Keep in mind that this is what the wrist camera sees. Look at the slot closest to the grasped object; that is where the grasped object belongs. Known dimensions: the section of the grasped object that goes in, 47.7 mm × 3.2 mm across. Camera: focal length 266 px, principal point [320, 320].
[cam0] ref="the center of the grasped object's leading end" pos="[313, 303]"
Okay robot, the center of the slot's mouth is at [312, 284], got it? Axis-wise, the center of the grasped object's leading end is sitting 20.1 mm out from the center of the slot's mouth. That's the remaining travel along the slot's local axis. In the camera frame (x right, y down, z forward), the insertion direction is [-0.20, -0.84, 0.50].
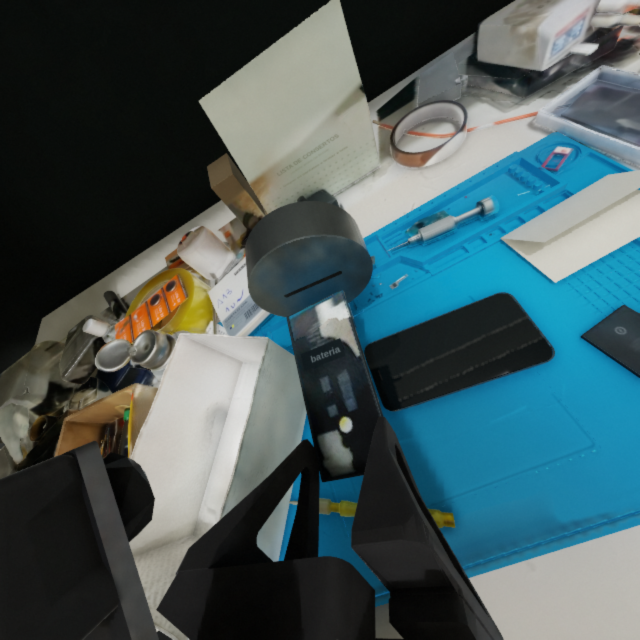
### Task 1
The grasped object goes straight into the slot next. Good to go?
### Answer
No. Tilt the grasped object's back end 8° nearer to the camera, pivoting on its leading end. Roll it 9° clockwise, as seen from its back end. Shift the grasped object 2.4 mm to the right and 4.4 mm further from the camera. Then guide it straight in.
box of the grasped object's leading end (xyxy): [286, 289, 342, 316]
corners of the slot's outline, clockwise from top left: [283, 295], [340, 270], [342, 273], [285, 297]
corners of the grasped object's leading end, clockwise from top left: [286, 315], [340, 289], [342, 290], [288, 316]
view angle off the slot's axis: 52°
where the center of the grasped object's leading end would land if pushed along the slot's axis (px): [308, 281]
